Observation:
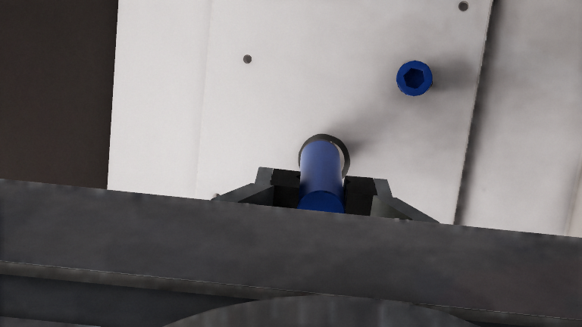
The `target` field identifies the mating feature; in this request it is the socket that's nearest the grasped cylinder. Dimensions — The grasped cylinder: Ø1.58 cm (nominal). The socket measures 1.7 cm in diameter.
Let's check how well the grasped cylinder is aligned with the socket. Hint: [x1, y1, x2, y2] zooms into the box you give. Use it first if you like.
[270, 90, 390, 210]
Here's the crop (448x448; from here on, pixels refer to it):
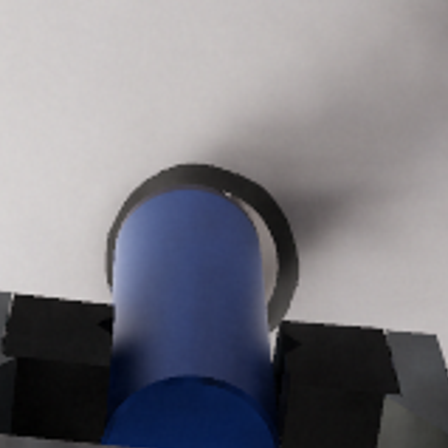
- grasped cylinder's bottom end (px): (187, 251)
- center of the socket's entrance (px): (201, 264)
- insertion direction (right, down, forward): [0.24, -0.14, 0.96]
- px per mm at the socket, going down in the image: 8.9
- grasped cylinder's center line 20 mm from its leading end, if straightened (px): (150, 277)
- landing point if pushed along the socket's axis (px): (196, 244)
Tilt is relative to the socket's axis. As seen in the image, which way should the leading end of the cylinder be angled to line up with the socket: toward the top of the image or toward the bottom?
bottom
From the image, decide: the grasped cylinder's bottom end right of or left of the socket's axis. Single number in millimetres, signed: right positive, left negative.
-1
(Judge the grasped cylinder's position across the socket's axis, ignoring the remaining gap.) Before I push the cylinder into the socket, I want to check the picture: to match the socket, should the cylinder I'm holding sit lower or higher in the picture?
lower
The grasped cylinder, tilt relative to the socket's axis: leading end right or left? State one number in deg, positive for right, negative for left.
-10.6
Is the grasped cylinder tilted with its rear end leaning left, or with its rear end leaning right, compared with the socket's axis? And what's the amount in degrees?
10.6° right
